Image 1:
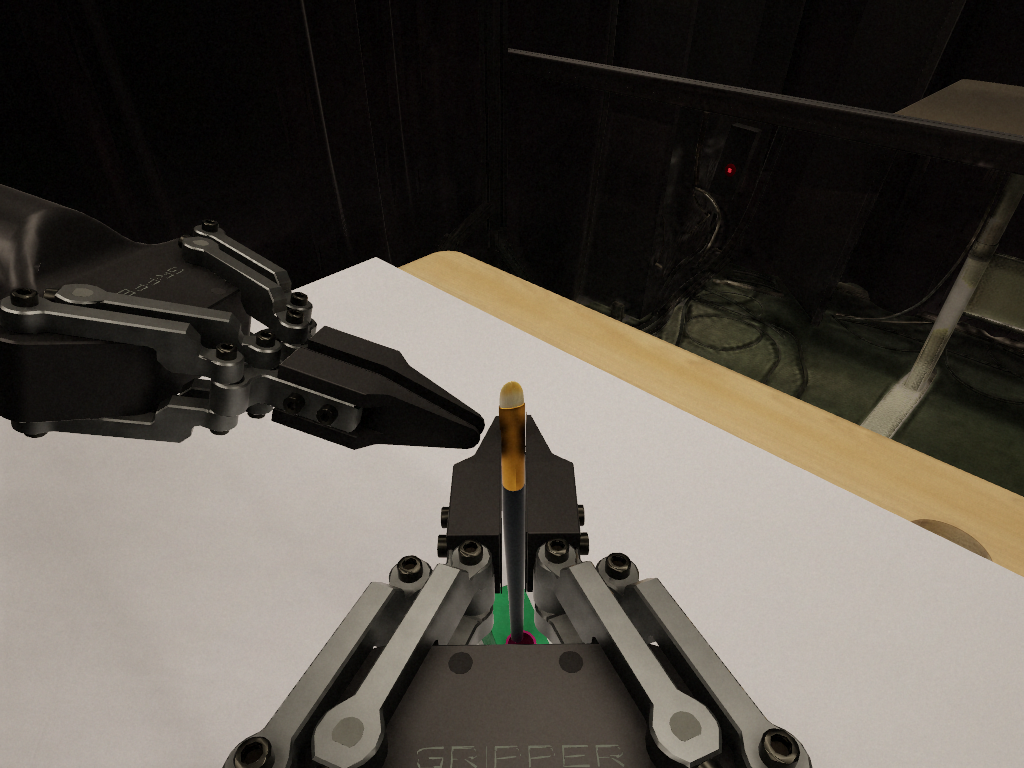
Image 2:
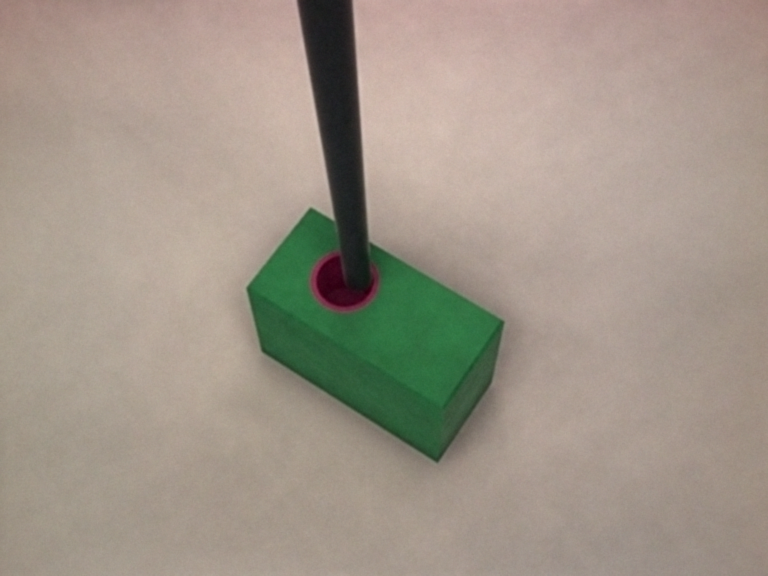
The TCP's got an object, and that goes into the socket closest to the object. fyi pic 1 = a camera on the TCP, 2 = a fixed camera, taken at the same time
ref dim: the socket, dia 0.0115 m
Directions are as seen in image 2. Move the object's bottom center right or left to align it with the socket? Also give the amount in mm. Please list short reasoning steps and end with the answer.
Bottom at (358, 282), socket at (344, 280)
Gap along the axis ≈ 1.1 mm
Pushed straight in, it lands at (358, 285)
Its miss has a component of 13.6 px right
Scale that way ≈ 5.03 px/mm
Offset = 13.6 / 5.03 = 2.7 mm
Answer: Left, 2.7 mm
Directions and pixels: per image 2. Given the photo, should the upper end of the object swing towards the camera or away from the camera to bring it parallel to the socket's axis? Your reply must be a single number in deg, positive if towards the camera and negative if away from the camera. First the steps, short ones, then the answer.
If it were straight, the object would be seen about 26° from end-on
It's seen about 31° from end-on
Its upper end leans 31 - 26 = 5° away from the camera, so its bottom points towards the camera
Answer: 5
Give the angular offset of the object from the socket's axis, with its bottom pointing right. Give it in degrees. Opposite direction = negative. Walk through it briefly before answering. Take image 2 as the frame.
Bottom at (358, 282)
50 mm back along its center line: (339, 124)
If it were straight, that would be at (351, 144)
The difference has a component of 10.8 px left
At about 6.21 px/mm, that's 10.8 / 6.21 = 1.7 mm
Its upper end leans asin(1.7 / 50) = 2° that way, so its bottom points right
Answer: 2
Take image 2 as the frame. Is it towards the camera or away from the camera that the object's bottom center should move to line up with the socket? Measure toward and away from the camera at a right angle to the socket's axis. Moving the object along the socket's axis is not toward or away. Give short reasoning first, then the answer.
Image 2: bottom at (358, 282), socket at (344, 280)
Image 1: bottom at (517, 637), socket at (521, 644)
Let g be the gap along the axis, d the offset away from image 2's camera, and s the offset to the right in image 2
s ≈ 2.7 mm
In image 2 it looks -0.6 mm out along the axis: 0.44 g + 0.9 d - 0.01 s = -0.6
In image 1 it looks 2.6 mm out along the axis: 0.5 g - 0.74 d + 0.44 s = 2.6
Solving: g = 1.1 mm, d = -1.2 mm
Answer: Away
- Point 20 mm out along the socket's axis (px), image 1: (521, 618)
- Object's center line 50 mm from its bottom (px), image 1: (515, 577)
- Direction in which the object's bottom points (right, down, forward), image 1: [0.02, 0.74, 0.67]
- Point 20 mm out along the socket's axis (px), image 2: (341, 232)
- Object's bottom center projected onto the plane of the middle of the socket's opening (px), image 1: (517, 639)
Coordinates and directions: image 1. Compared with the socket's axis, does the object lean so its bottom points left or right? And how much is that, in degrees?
Right, 1°
